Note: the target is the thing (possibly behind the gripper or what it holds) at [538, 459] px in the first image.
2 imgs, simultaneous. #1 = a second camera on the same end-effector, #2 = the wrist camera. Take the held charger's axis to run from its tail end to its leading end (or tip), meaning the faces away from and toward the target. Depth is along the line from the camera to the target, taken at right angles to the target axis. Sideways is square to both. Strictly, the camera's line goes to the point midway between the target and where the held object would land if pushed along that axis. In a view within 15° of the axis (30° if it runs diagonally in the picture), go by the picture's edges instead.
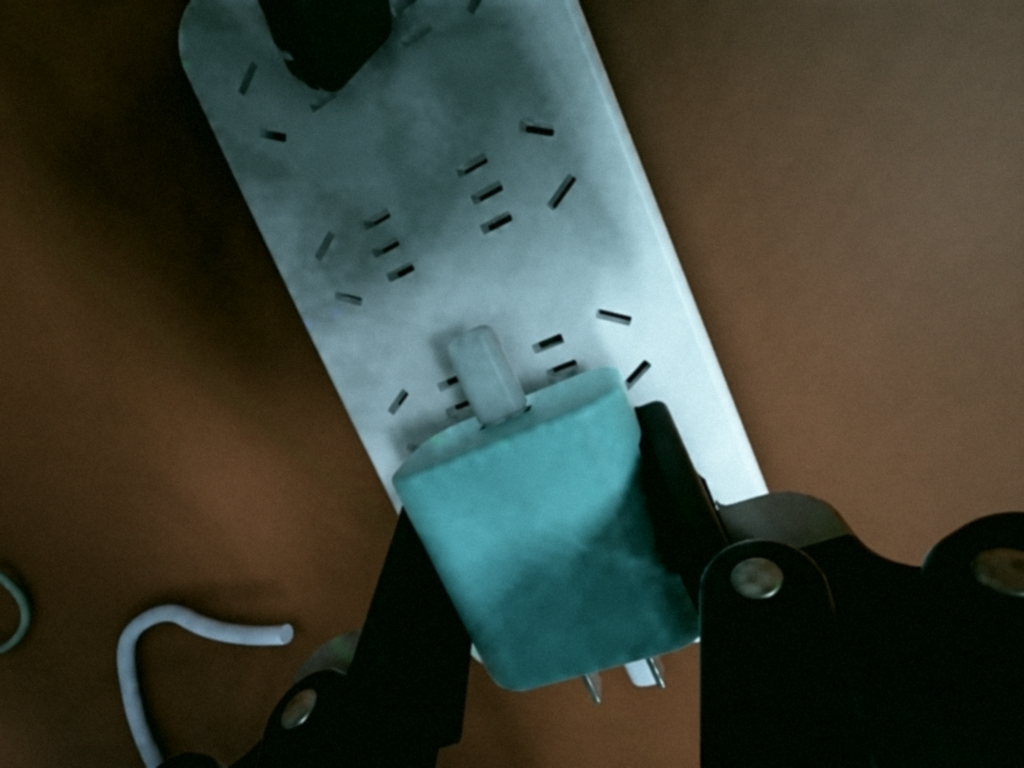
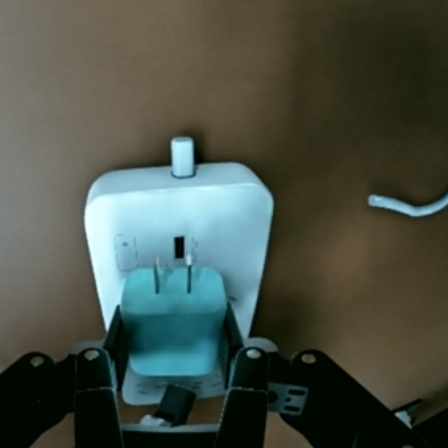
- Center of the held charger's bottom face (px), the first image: (559, 489)
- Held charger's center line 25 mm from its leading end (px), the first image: (548, 551)
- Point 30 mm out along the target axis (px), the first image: (501, 525)
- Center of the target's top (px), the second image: (183, 289)
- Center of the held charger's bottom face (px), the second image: (173, 301)
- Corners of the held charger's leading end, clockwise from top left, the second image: (133, 267), (212, 265), (207, 329), (141, 330)
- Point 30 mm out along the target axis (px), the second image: (192, 333)
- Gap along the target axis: 11.9 mm
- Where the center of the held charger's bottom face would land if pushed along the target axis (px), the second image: (170, 285)
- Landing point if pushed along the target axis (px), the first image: (569, 465)

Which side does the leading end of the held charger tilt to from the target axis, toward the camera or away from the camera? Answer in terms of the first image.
Away

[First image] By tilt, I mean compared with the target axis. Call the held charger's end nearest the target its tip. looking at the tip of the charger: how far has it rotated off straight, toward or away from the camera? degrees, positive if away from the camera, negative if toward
+5°

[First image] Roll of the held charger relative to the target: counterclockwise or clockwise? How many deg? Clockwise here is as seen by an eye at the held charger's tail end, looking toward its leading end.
0°

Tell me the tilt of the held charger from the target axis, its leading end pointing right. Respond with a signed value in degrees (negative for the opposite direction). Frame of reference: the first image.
-5
